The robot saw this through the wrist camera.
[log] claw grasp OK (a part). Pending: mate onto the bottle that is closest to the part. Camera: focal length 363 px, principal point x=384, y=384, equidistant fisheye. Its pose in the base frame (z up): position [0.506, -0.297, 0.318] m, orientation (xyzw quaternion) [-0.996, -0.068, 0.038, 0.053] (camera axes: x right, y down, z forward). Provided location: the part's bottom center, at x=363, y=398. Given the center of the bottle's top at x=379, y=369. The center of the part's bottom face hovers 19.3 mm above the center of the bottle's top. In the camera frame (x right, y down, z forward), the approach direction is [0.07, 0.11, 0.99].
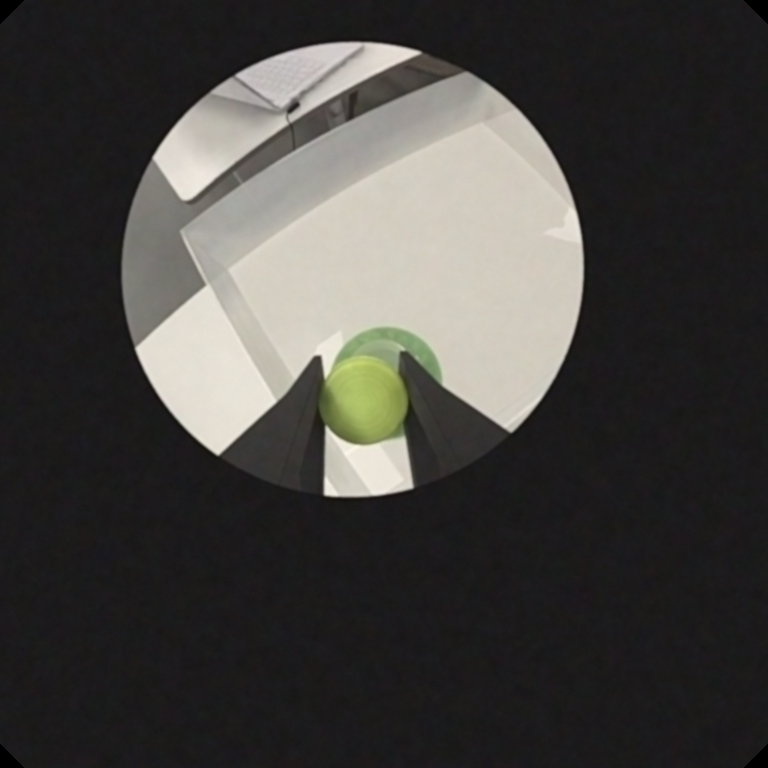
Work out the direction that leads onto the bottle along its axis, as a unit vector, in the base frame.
[0.00, 0.00, -1.00]

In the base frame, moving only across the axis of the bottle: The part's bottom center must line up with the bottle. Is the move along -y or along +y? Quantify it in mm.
14.0 mm +y

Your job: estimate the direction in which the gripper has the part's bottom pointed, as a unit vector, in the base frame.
[-0.16, 0.17, -0.97]

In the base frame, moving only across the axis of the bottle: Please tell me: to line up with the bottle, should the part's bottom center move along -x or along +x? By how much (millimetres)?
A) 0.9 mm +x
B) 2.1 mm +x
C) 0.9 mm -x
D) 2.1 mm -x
B

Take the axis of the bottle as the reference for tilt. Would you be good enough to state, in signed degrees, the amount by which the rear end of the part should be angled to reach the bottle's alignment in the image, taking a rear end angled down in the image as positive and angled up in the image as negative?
-11°

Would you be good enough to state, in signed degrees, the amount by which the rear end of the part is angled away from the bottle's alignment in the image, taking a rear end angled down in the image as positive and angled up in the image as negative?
+11°

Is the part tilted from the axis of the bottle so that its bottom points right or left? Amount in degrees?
8° left

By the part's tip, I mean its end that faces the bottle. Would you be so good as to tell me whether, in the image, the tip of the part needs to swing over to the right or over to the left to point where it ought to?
It needs to swing 8° over to the right.

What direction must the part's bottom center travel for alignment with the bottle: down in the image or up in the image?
up

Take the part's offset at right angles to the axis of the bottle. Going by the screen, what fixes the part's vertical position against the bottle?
Bring it higher

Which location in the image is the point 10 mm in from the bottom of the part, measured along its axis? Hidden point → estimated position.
x=363, y=402

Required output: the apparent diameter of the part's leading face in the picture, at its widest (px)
84

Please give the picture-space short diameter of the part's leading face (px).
83

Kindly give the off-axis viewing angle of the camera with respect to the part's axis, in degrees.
7

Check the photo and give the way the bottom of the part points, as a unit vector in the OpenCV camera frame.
[-0.06, -0.08, 0.99]

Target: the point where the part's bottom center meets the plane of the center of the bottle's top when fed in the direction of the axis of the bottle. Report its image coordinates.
x=369, y=402
